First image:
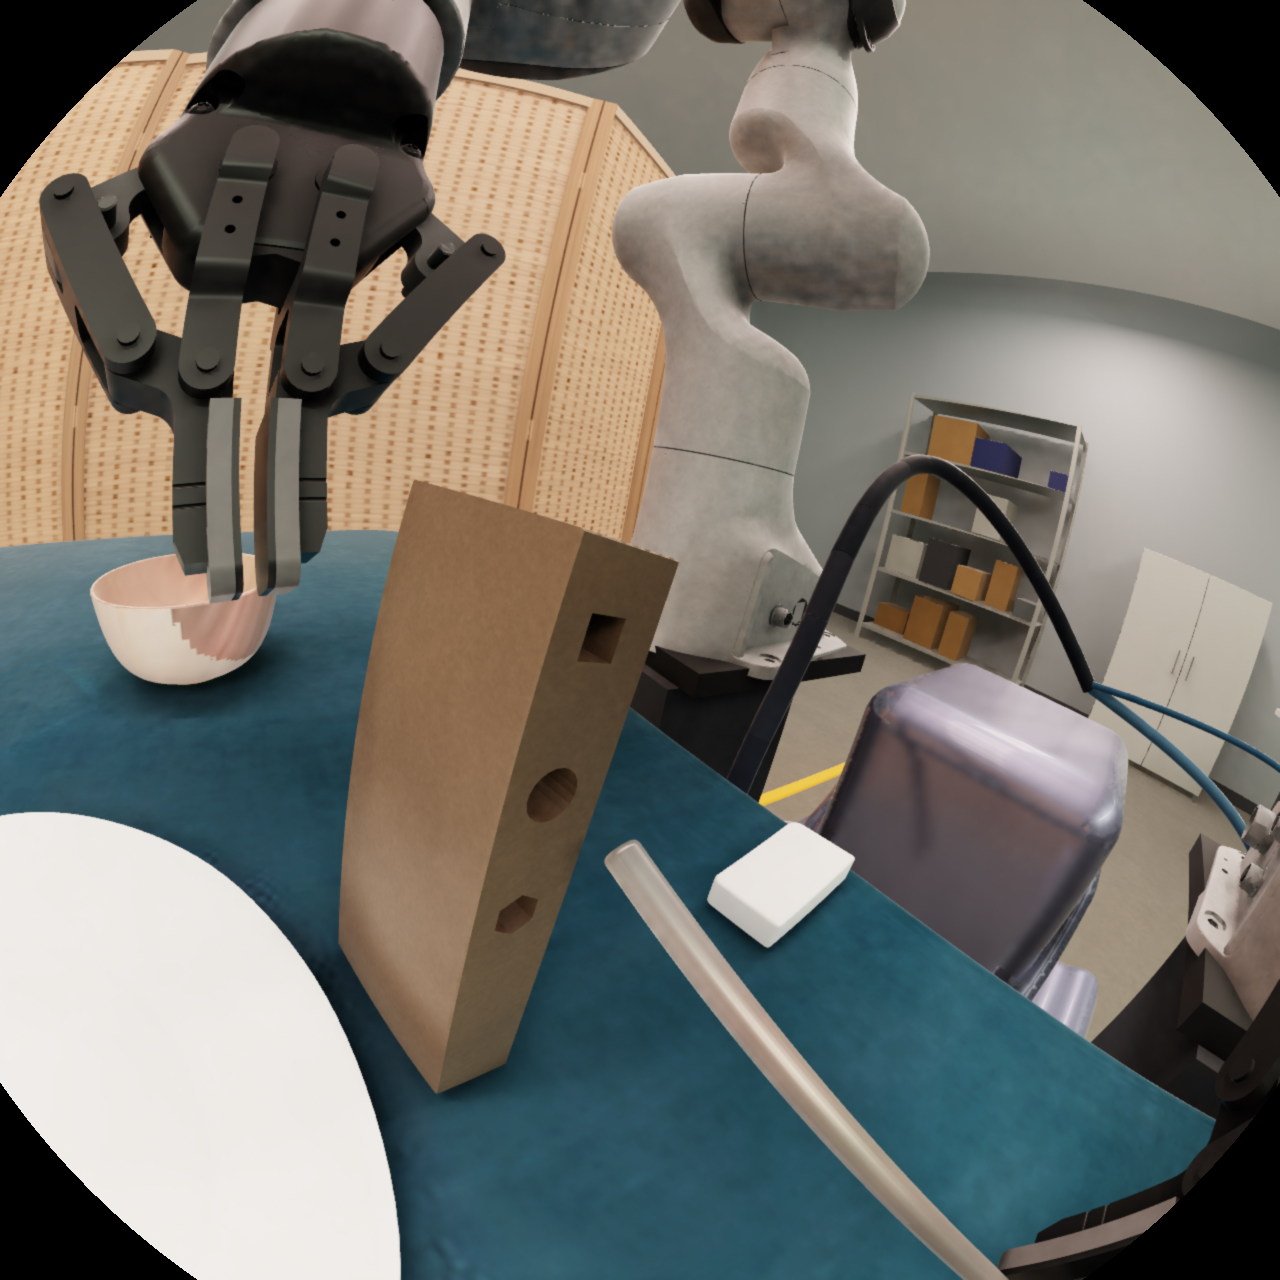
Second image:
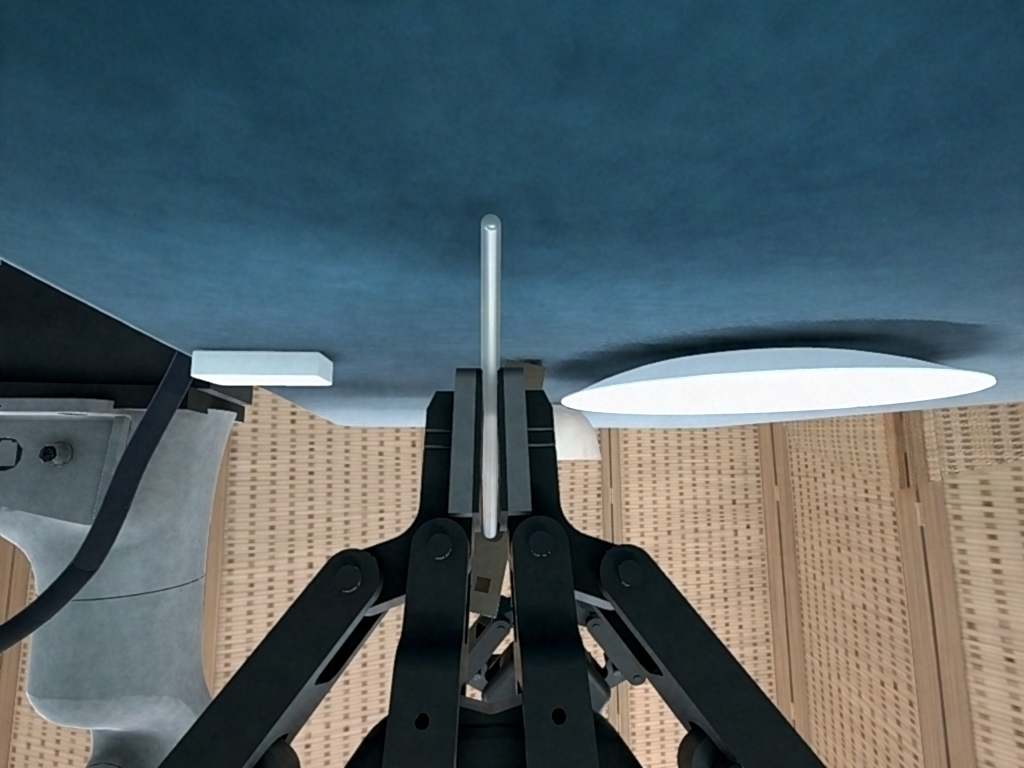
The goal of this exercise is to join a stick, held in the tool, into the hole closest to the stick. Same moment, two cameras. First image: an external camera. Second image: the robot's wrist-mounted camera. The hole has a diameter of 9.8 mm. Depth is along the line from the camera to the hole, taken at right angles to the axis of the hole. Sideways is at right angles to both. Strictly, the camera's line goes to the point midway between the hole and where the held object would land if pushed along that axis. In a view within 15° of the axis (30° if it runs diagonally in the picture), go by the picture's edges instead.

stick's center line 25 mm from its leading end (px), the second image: (490, 514)
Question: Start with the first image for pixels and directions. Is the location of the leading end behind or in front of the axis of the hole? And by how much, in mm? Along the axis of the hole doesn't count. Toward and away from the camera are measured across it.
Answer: 2.4 mm behind
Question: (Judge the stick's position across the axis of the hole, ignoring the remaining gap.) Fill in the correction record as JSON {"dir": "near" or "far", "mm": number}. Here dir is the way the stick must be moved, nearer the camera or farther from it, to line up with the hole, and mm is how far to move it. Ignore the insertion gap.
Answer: {"dir": "near", "mm": 2.4}
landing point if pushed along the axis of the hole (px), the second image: (490, 528)
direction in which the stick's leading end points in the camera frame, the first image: [-0.56, -0.72, 0.41]
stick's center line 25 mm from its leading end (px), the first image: (721, 989)
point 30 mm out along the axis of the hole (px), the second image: (493, 542)
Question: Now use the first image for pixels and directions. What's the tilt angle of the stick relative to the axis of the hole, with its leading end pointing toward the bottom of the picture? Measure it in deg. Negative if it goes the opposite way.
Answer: -17.5
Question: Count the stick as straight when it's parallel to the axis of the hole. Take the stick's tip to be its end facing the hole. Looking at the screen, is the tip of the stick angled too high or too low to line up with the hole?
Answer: Too high
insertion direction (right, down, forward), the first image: [-0.72, -0.34, 0.61]
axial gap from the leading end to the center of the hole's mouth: 13.2 mm
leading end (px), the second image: (490, 532)
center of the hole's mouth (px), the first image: (552, 795)
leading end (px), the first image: (619, 848)
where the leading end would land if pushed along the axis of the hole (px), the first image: (559, 801)
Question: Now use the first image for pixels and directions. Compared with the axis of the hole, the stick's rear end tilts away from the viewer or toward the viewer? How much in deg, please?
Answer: 19.3 degrees away
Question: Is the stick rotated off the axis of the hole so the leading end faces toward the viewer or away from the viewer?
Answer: toward
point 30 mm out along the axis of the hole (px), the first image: (706, 914)
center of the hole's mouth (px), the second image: (493, 531)
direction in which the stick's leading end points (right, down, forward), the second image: [-0.04, 0.55, 0.83]
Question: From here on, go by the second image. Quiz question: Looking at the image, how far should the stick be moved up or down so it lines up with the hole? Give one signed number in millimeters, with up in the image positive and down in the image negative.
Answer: -1.7 mm
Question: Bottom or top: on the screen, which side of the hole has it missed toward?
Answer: top
